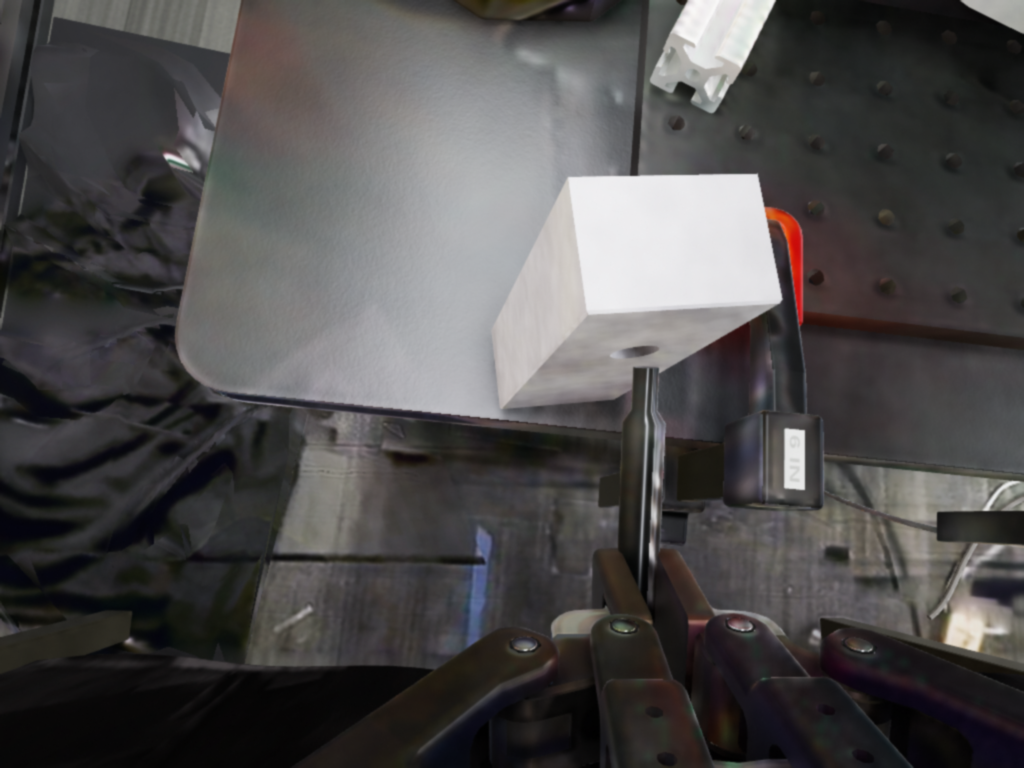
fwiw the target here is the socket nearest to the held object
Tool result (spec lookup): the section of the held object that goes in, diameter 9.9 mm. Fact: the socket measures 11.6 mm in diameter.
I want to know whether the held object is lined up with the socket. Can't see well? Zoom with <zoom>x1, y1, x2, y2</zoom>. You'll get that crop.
<zoom>510, 300, 740, 530</zoom>
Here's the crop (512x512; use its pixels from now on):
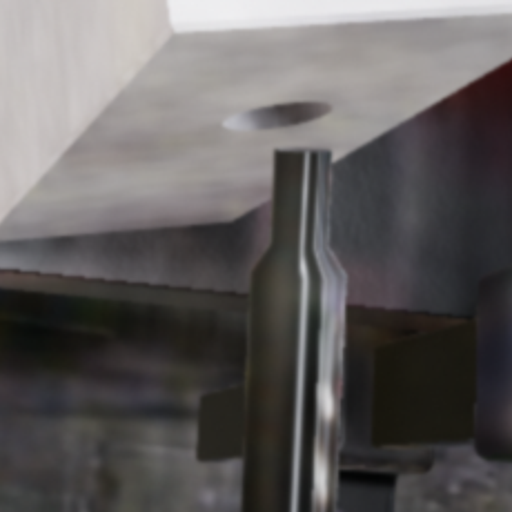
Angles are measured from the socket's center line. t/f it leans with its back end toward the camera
false
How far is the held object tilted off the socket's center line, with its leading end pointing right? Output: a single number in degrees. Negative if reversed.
11
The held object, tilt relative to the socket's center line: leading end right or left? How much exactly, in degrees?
right, 11 degrees
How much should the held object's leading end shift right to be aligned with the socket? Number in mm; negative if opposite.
-2.0
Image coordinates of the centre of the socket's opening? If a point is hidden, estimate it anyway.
[277, 116]
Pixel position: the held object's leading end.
[302, 149]
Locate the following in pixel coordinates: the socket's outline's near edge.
[275, 104]
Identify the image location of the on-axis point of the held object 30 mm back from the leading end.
[291, 429]
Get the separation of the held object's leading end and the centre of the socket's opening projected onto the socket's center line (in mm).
4.0 mm
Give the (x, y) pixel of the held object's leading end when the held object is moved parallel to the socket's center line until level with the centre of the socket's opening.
[297, 112]
